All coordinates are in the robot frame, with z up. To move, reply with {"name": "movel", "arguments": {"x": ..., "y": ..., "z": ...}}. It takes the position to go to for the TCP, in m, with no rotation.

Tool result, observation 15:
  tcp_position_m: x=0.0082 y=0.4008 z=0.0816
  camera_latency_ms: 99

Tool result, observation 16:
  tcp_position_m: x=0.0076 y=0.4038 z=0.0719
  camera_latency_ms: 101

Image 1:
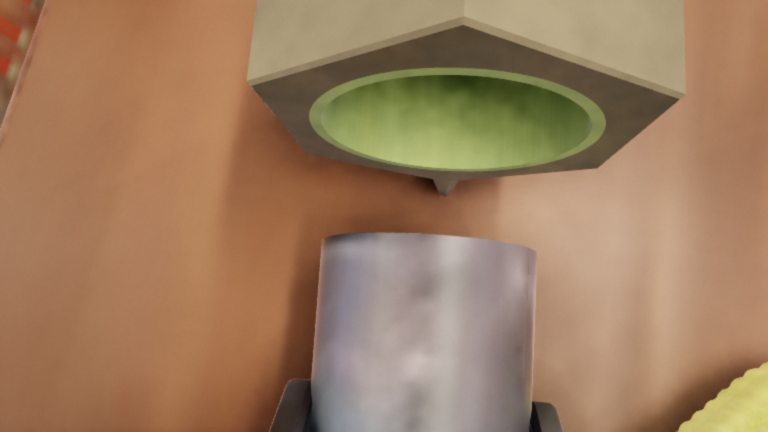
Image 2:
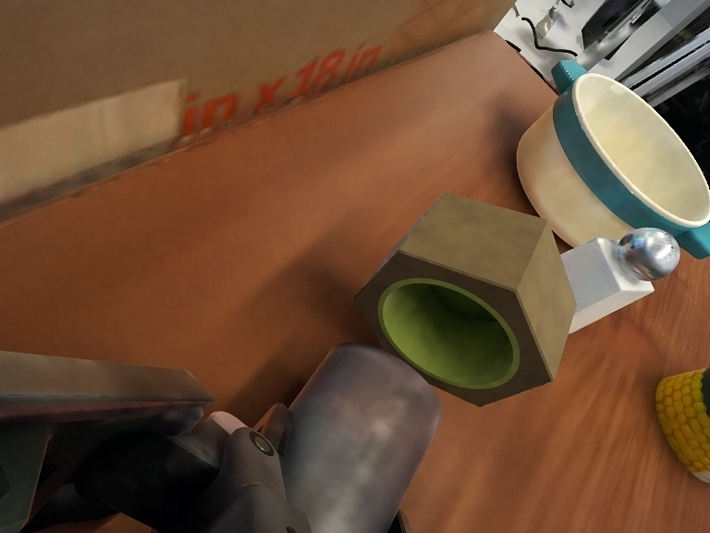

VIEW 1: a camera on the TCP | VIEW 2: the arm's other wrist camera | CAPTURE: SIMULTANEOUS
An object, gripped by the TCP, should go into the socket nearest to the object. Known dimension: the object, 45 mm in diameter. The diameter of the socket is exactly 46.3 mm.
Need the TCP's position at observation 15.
x=0.0082 y=0.4008 z=0.0816
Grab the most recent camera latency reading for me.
101 ms
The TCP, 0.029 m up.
{"name": "movel", "arguments": {"x": 0.0076, "y": 0.4038, "z": 0.1009}}
